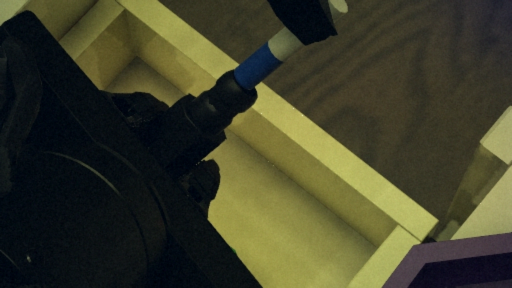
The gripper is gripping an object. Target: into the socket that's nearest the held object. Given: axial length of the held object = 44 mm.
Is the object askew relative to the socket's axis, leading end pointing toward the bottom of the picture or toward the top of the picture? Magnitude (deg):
Up, 1 degree

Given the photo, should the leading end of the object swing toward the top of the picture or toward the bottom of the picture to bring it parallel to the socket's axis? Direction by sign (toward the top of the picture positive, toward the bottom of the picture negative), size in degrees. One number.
-1

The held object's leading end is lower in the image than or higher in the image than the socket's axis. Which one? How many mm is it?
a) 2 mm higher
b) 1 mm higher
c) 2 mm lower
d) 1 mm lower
a

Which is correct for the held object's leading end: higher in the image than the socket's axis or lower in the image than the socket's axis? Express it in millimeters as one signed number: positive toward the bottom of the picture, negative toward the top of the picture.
-2

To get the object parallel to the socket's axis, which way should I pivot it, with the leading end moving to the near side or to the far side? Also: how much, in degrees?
Near side, 10 degrees

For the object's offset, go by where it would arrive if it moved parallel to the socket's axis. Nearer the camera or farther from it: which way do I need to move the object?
Farther from it.

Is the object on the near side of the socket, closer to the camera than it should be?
Yes

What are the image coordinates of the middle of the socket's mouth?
(244, 84)

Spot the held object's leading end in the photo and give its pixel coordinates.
(242, 79)

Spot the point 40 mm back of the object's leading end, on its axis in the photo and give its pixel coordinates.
(329, 8)

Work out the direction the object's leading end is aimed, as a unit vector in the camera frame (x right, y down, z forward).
[-0.67, 0.52, 0.52]

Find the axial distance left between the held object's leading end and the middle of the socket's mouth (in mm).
1 mm

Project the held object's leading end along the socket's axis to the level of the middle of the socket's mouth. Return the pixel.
(240, 81)
